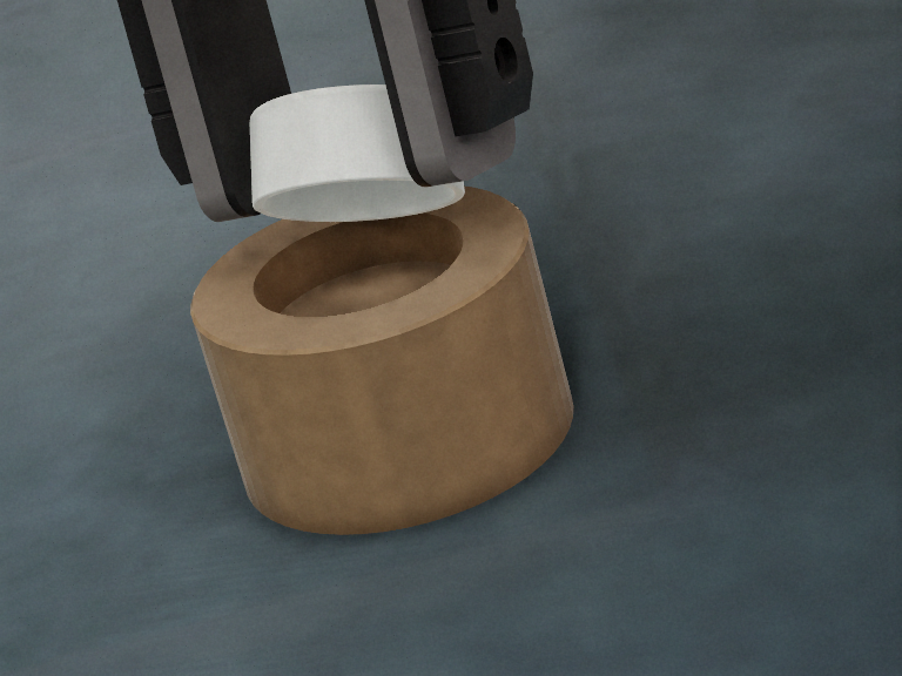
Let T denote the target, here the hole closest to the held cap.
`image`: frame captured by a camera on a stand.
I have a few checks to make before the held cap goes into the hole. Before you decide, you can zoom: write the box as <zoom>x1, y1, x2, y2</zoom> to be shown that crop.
<zoom>150, 40, 560, 450</zoom>
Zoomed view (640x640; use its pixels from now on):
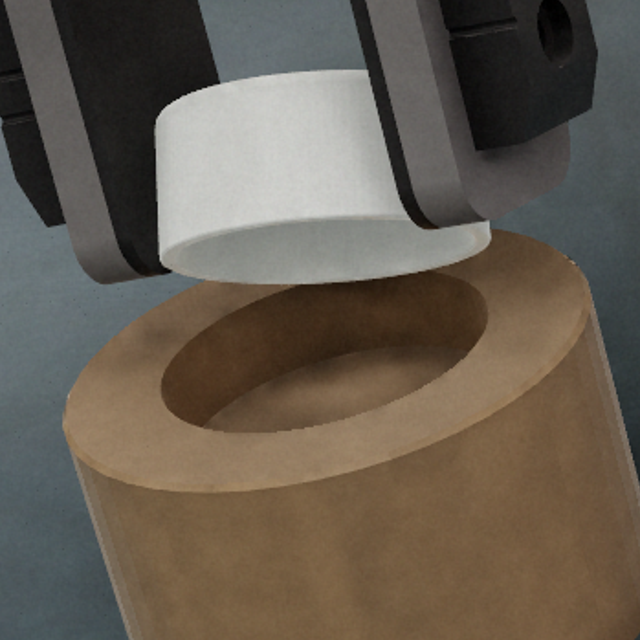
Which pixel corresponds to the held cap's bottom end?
x=325, y=251
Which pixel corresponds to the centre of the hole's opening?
x=324, y=349
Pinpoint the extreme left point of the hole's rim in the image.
x=160, y=394
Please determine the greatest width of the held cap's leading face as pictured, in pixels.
330 px
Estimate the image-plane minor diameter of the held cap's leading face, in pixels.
66 px
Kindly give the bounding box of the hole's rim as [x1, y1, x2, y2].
[161, 269, 488, 432]
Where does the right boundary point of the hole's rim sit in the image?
x=487, y=303
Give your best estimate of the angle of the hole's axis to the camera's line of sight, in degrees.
65°
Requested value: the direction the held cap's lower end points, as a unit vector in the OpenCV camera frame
[0.07, 0.99, -0.15]
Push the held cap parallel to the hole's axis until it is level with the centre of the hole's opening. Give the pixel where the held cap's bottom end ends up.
x=352, y=349
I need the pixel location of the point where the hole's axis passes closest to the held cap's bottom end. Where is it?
x=296, y=251
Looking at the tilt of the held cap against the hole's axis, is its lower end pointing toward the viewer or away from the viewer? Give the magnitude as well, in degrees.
toward, 35°
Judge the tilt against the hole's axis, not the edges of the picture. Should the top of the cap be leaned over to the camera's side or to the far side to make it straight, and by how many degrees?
To the camera's side, 35 degrees.
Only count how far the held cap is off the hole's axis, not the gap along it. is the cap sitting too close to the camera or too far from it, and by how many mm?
too close to the camera, 1.9 mm
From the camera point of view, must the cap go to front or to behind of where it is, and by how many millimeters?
To behind, 1.9 mm
